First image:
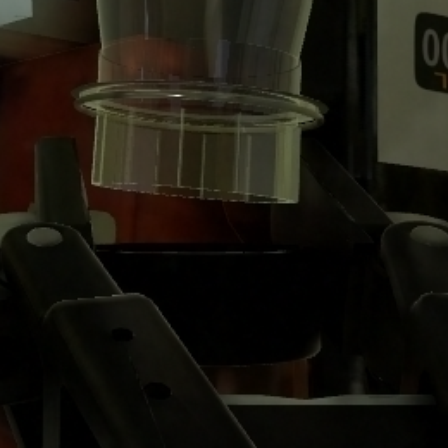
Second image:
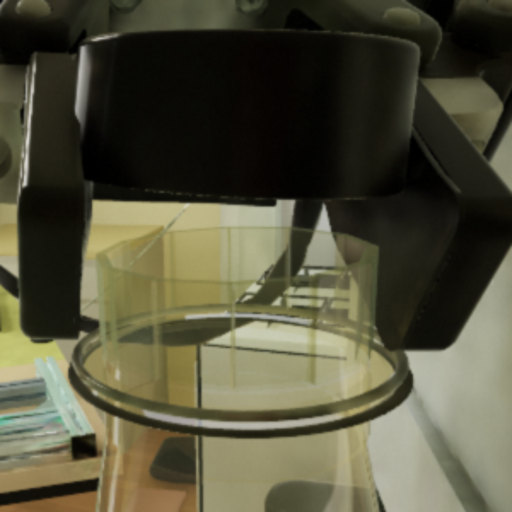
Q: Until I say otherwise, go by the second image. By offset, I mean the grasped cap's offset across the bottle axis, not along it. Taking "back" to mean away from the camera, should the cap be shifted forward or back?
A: forward
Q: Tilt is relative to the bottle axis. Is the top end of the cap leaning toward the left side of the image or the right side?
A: Right side
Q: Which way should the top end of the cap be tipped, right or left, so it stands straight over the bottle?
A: It should be tipped left.
